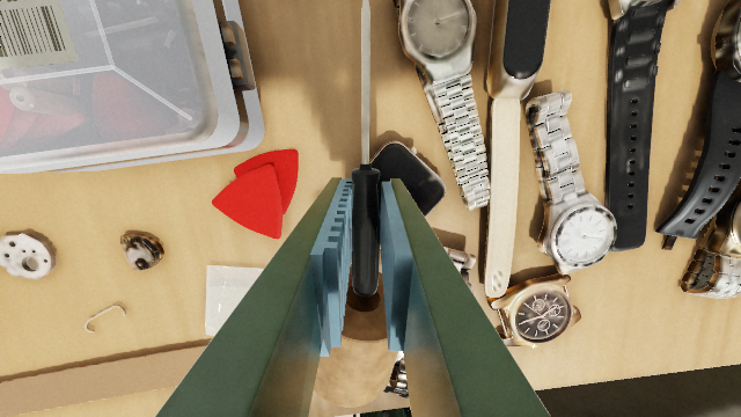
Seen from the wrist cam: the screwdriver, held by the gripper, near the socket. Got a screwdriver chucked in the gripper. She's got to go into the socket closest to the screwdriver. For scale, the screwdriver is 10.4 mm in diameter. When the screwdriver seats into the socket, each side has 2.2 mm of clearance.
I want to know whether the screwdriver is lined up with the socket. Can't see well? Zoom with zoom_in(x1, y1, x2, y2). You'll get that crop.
zoom_in(310, 200, 450, 340)
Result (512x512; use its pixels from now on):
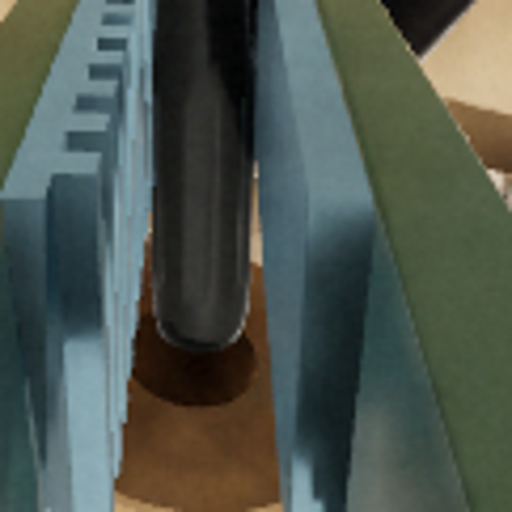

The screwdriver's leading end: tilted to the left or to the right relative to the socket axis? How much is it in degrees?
10° right

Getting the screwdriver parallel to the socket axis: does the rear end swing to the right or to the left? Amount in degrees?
10° right

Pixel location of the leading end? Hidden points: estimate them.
(200, 328)

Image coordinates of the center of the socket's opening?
(190, 353)

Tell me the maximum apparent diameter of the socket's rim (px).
137

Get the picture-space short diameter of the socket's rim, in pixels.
98

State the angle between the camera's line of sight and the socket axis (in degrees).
47

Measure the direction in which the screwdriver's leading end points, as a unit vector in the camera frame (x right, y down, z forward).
[-0.01, 0.92, 0.39]

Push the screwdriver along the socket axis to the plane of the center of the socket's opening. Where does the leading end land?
(195, 351)

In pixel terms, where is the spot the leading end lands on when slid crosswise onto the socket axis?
(195, 330)
